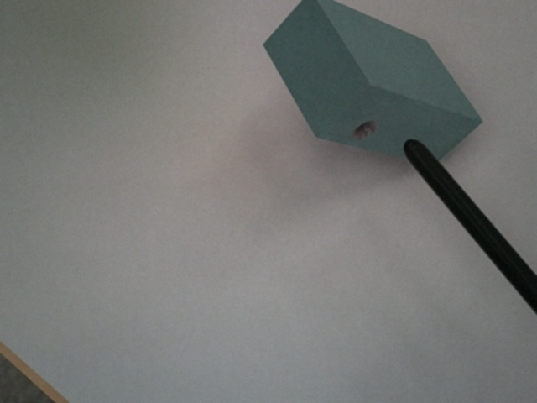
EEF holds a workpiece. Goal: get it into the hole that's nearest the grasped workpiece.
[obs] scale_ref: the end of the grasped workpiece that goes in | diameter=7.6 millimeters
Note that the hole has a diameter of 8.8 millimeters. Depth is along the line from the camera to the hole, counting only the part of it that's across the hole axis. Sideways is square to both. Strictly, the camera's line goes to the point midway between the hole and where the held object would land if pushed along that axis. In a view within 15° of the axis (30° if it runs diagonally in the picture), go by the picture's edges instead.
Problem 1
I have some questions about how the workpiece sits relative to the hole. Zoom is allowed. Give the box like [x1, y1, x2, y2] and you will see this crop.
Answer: [330, 80, 480, 230]
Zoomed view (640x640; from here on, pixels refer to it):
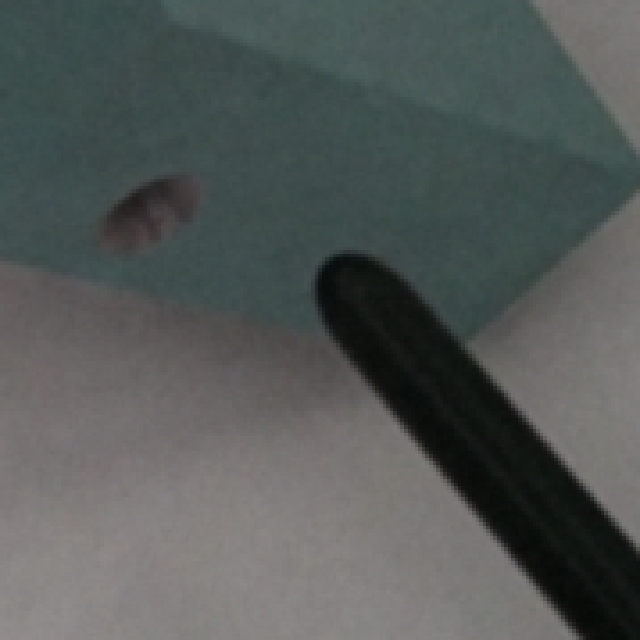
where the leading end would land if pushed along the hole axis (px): (258, 153)

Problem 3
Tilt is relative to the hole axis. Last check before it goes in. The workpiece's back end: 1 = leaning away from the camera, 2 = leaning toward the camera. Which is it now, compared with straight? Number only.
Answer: 2

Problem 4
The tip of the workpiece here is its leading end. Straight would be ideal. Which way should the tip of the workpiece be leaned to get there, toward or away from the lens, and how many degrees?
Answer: Toward the lens, 2°

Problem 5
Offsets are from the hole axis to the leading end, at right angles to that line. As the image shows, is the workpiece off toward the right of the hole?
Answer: Yes

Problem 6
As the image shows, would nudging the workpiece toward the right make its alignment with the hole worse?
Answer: Yes

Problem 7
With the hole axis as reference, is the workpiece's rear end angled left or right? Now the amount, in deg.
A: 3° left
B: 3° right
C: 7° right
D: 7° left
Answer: C

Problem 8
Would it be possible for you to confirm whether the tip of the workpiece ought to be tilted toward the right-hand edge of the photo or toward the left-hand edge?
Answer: It ought to be tilted toward the right-hand edge.
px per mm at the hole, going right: 12.9
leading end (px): (327, 262)
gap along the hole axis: 11.3 mm
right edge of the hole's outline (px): (198, 184)
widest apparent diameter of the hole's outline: 113 px
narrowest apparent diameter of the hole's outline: 54 px
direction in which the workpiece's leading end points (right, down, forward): [-0.49, -0.71, 0.51]
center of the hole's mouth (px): (150, 214)
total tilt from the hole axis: 7°
